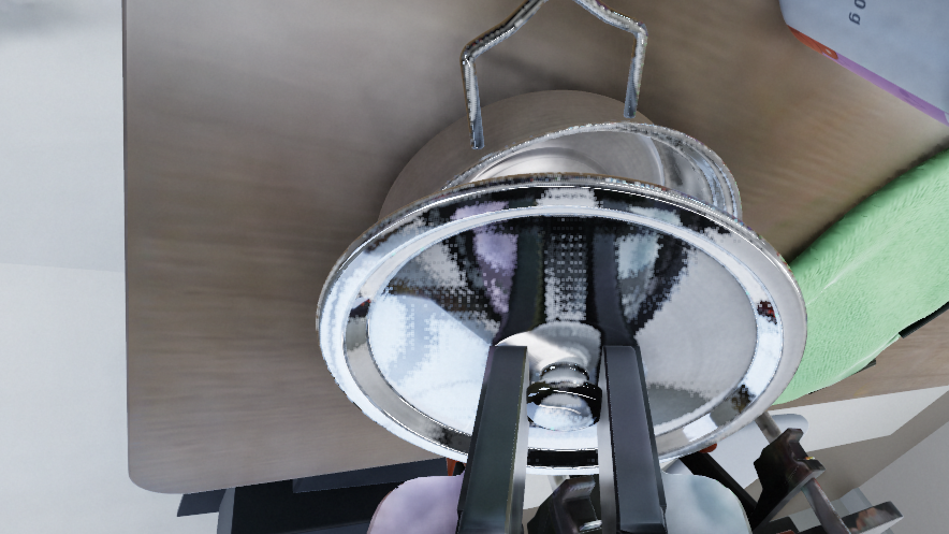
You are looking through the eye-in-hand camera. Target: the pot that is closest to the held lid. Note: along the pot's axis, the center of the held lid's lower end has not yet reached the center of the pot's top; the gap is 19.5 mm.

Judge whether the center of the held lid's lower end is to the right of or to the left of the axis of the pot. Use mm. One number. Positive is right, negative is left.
-7
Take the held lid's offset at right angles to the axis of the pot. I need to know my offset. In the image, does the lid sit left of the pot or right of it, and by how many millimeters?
Left of it, 7 mm
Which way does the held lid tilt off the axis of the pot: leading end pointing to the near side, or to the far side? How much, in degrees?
Far side, 7°
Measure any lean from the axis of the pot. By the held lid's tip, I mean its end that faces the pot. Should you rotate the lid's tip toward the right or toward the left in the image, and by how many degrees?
Toward the left, 20°
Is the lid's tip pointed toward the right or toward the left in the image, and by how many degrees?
Toward the right, 20°
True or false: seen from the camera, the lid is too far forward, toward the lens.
True
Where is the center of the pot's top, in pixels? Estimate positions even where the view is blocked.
x=572, y=300
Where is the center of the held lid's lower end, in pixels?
x=564, y=358
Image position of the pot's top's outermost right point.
x=743, y=216
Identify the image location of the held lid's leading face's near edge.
x=497, y=206
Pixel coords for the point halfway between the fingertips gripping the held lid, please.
x=564, y=383
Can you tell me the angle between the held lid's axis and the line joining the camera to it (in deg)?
55°
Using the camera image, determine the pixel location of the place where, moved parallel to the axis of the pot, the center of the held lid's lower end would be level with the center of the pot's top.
x=535, y=294
